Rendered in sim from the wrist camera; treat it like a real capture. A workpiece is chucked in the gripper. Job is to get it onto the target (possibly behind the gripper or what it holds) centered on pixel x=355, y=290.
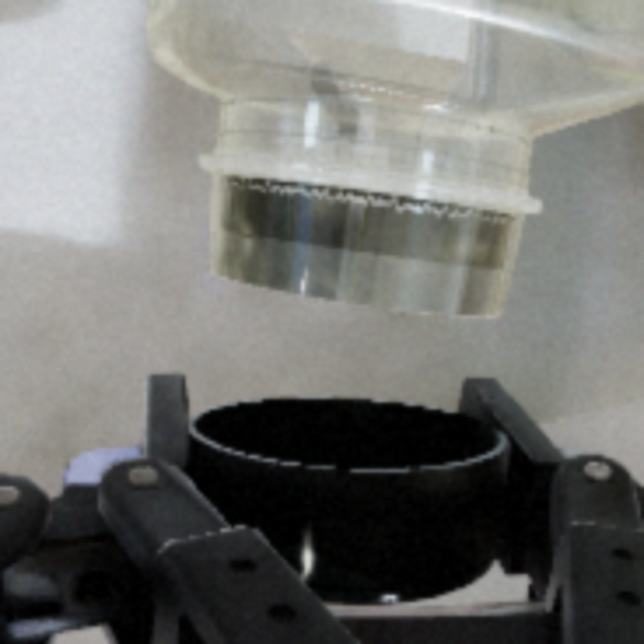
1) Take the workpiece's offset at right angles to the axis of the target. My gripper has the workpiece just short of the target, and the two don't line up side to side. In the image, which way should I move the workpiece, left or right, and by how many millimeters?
Left, 2.2 mm
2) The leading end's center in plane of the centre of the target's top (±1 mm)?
No
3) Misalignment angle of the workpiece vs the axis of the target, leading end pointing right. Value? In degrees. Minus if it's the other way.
-6
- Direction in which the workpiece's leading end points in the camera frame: [0.02, -1.00, -0.08]
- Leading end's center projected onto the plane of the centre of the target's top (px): [369, 292]
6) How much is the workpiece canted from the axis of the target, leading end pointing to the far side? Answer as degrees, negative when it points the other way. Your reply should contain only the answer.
+1
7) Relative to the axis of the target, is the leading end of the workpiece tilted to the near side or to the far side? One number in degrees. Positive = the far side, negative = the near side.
+1
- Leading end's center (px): [347, 427]
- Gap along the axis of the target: 22.8 mm
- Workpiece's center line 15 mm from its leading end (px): [341, 513]
